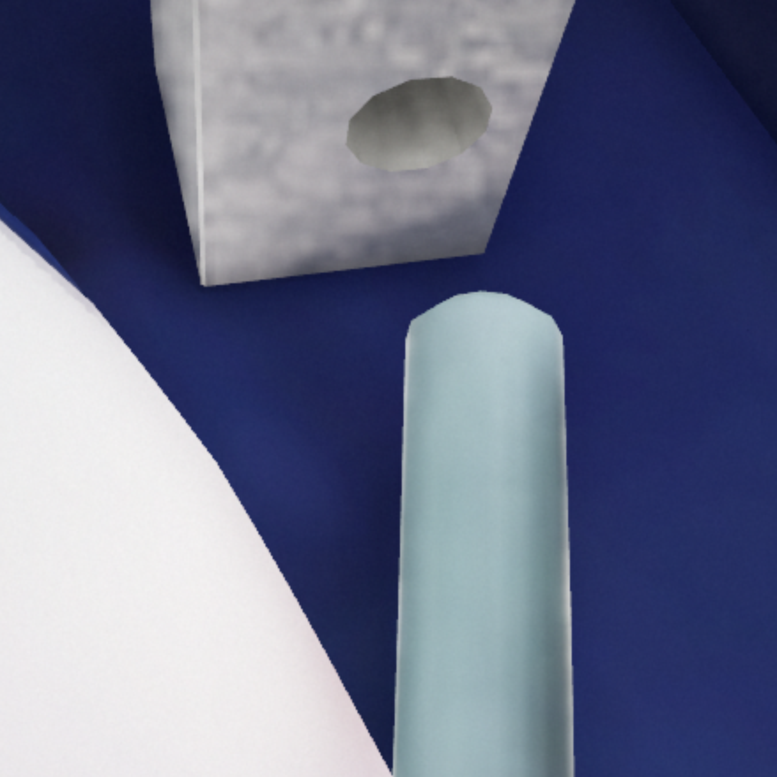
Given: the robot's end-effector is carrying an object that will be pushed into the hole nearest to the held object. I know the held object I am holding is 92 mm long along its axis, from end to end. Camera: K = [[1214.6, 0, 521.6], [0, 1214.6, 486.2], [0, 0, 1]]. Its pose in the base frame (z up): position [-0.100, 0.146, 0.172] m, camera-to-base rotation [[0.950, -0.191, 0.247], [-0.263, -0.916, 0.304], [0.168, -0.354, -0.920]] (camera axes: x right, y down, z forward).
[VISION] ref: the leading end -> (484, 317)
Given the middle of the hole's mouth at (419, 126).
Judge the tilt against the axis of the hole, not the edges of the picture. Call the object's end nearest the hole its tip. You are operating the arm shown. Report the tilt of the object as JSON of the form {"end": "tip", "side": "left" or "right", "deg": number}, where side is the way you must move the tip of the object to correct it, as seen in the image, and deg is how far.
{"end": "tip", "side": "left", "deg": 14.6}
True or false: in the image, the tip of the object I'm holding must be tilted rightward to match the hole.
False
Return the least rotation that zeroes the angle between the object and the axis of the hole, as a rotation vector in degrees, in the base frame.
[1, 0, 16]
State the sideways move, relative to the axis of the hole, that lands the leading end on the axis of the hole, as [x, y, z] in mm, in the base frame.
[-0.2, 0.0, -3.6]
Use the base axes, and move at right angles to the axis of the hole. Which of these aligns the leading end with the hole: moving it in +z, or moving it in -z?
-z
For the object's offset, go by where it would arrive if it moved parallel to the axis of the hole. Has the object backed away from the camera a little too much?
No
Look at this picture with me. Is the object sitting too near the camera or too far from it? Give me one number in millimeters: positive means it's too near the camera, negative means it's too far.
+3.4 mm
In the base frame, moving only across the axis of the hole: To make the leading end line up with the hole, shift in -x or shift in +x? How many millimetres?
-x, 0.2 mm
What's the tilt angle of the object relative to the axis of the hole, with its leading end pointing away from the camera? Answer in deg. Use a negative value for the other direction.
+5.4
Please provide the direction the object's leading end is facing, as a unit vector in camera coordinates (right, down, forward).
[0.00, -0.93, 0.38]
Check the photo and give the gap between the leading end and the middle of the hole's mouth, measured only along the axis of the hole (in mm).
29.4 mm
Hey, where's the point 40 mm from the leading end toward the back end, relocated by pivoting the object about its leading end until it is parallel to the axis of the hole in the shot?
(581, 649)
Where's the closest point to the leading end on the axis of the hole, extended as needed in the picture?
(478, 332)
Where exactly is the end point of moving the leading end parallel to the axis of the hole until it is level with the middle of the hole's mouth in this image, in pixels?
(424, 107)
